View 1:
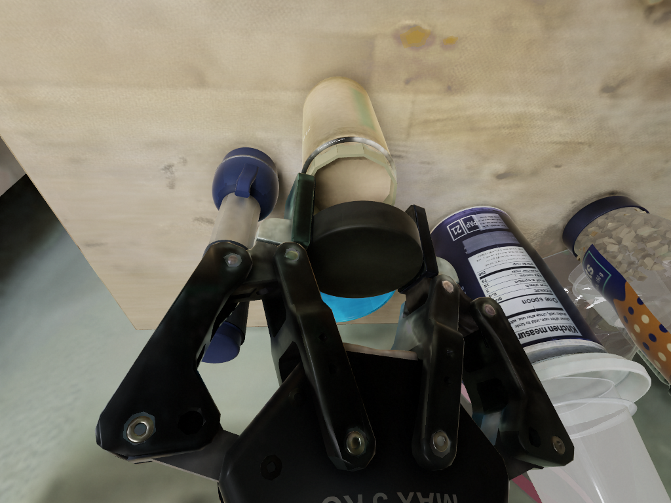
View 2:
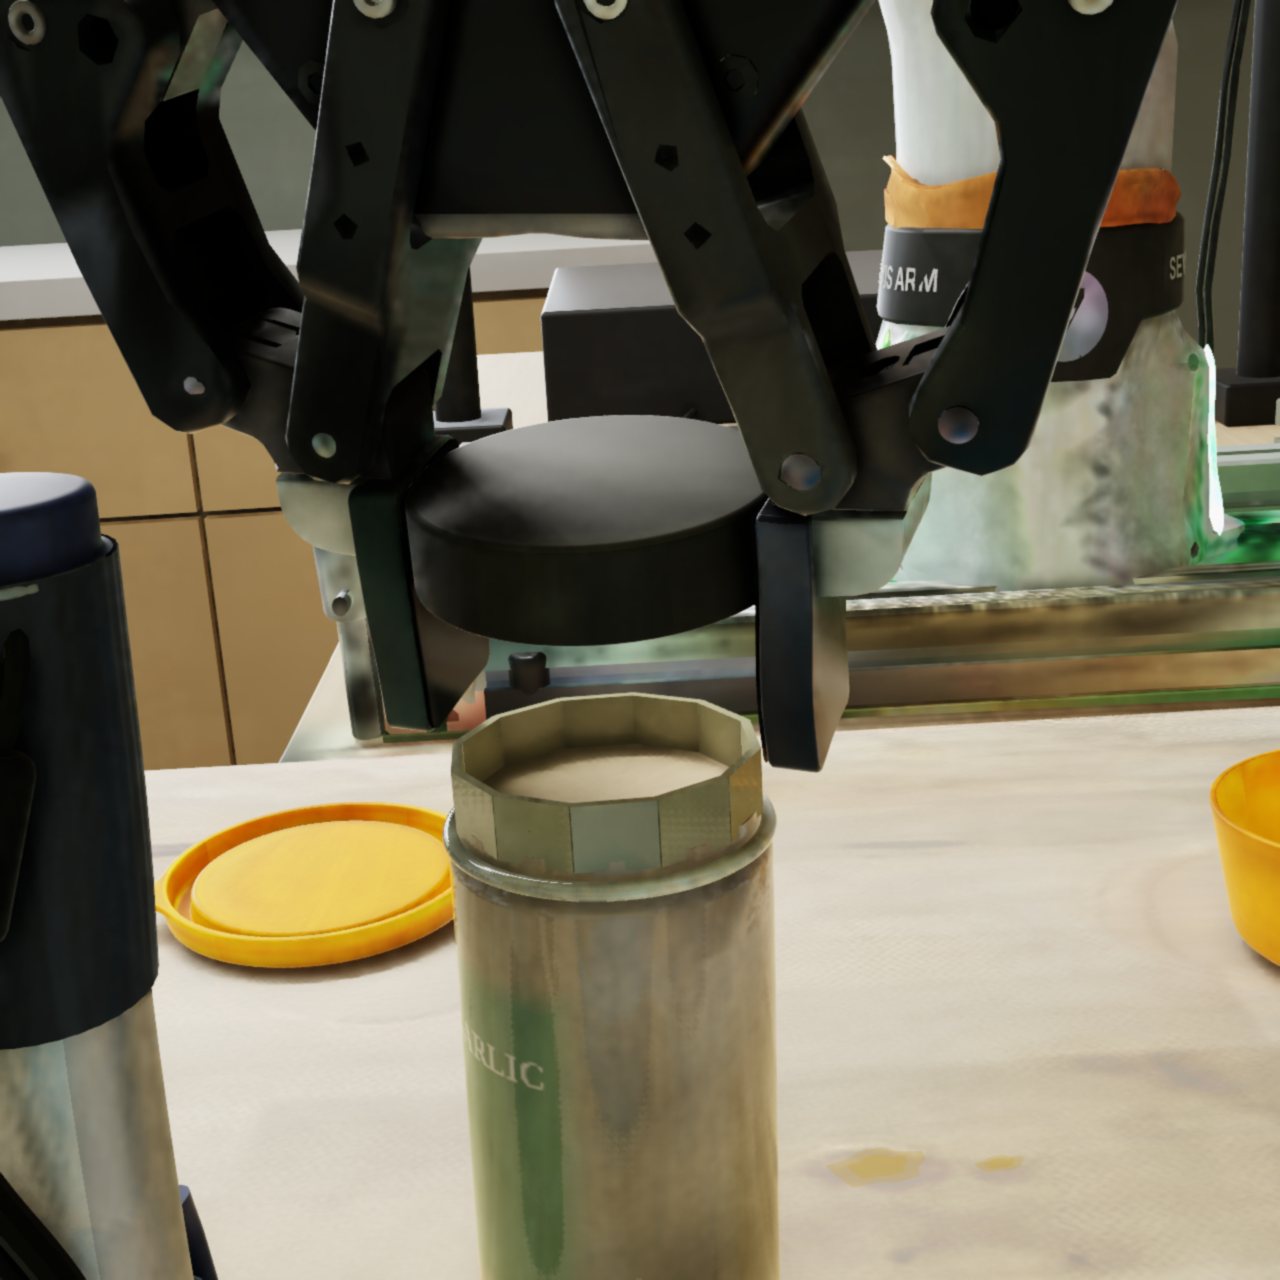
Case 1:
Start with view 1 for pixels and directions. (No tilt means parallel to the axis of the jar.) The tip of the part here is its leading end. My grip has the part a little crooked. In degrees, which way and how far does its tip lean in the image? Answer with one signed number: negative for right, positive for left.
-3°
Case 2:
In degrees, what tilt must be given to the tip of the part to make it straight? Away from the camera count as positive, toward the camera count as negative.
+8°
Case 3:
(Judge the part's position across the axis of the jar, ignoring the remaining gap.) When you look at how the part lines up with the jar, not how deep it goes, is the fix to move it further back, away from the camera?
No
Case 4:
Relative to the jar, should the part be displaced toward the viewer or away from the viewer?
Toward the viewer
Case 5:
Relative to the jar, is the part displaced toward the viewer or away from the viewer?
Away from the viewer
